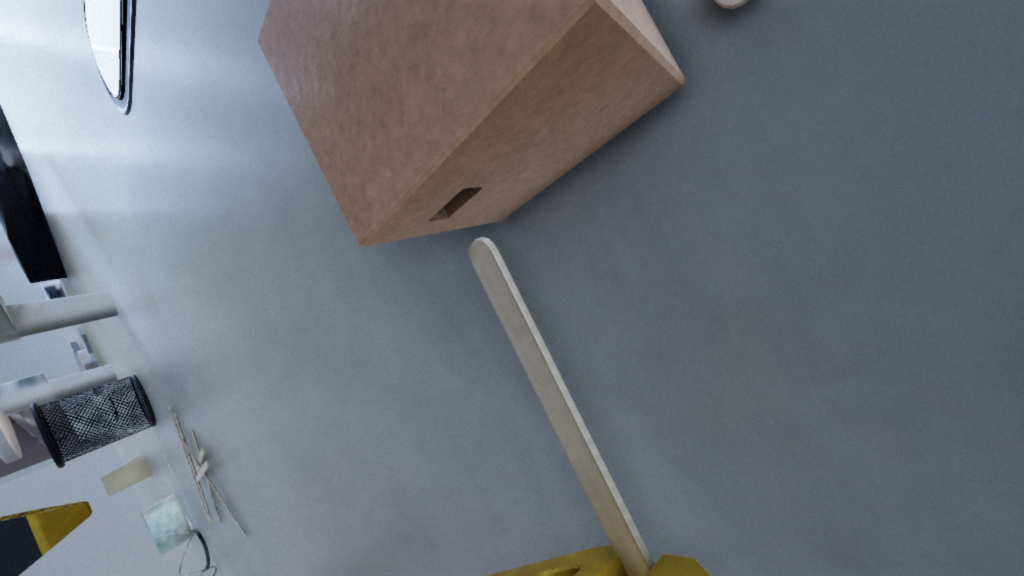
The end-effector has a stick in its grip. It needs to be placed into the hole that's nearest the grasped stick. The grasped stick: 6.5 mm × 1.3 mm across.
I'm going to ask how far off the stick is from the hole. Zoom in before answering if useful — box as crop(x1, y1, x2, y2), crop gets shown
crop(290, 90, 650, 450)
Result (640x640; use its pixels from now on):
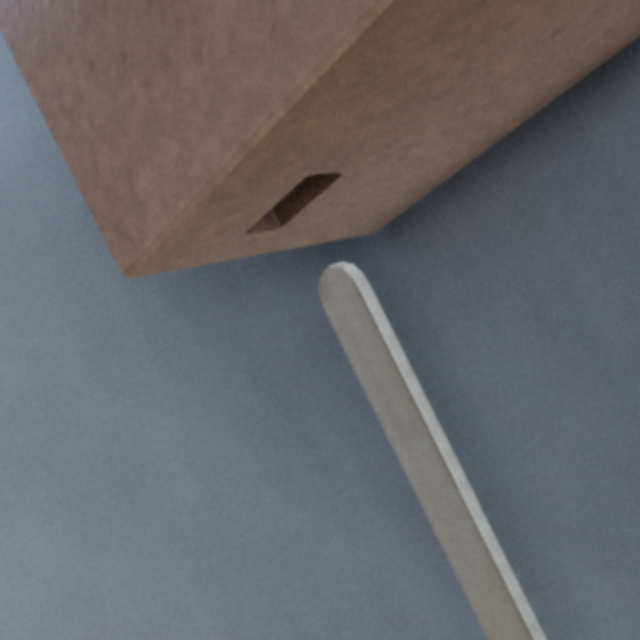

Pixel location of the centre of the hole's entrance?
[292, 204]

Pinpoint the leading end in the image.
[330, 266]

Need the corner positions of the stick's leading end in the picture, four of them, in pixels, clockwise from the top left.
[310, 280], [338, 255], [351, 251], [323, 276]

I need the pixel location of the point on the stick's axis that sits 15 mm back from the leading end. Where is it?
[411, 428]

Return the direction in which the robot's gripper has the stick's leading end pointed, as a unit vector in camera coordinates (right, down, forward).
[-0.45, -0.89, 0.02]

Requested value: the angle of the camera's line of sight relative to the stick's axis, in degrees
79

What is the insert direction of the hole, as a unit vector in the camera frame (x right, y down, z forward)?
[-0.46, -0.89, 0.04]

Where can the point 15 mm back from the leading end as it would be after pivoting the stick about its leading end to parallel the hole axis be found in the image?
[413, 427]

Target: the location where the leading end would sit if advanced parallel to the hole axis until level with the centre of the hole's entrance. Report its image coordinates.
[291, 189]

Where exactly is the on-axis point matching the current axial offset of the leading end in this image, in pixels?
[329, 276]

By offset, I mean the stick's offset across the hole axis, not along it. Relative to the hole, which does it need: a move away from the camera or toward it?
away

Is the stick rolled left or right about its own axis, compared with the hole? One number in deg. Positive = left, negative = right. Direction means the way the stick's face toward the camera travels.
17
